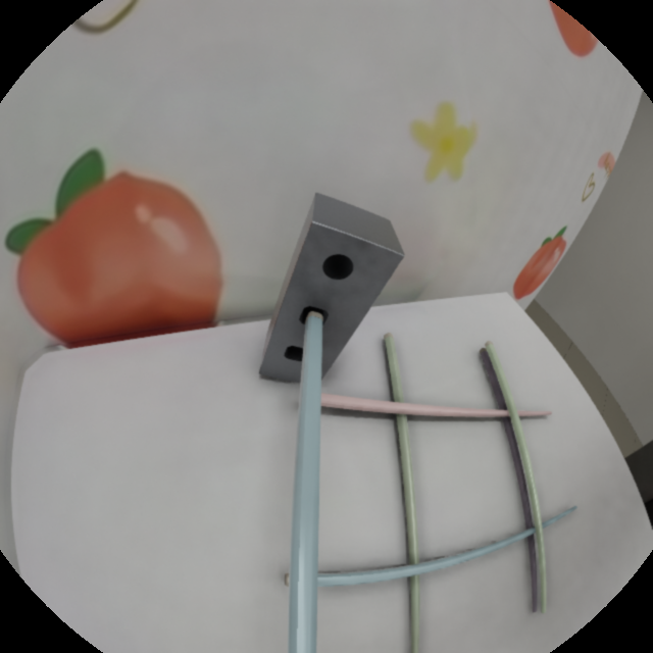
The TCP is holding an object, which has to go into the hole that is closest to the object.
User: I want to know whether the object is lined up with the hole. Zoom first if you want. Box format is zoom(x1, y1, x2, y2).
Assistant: zoom(260, 290, 370, 400)
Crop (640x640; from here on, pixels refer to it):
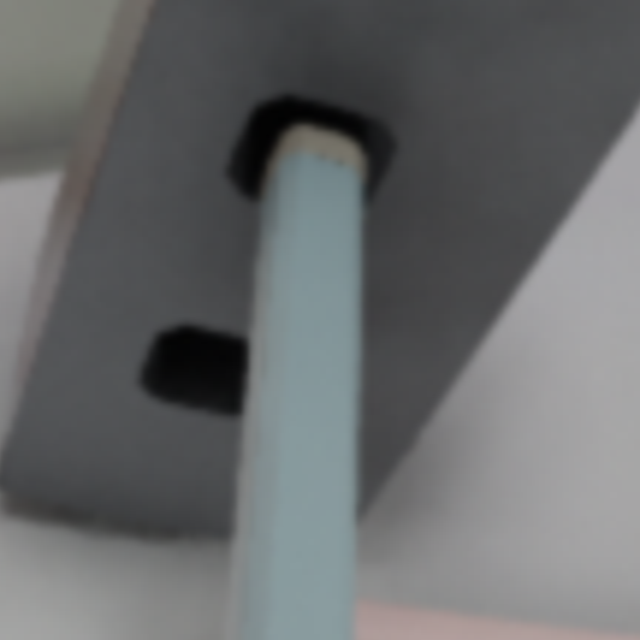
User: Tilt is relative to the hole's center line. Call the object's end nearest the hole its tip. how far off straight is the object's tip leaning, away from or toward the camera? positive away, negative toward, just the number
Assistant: +10°
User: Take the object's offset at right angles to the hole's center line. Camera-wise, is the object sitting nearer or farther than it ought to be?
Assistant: nearer
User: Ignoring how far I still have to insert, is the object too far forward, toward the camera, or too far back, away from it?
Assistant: It's too far forward.
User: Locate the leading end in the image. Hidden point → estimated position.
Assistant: (314, 159)
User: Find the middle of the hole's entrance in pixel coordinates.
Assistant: (311, 159)
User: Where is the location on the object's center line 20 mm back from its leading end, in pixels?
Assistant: (305, 325)
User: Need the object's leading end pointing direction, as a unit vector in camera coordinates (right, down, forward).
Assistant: [0.00, -0.60, 0.80]
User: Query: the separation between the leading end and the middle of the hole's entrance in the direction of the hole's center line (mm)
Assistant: 5
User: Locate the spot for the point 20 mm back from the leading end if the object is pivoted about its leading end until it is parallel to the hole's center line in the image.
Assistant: (303, 359)
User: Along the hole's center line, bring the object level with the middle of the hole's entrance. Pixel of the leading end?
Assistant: (317, 117)
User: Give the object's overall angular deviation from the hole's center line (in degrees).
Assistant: 10
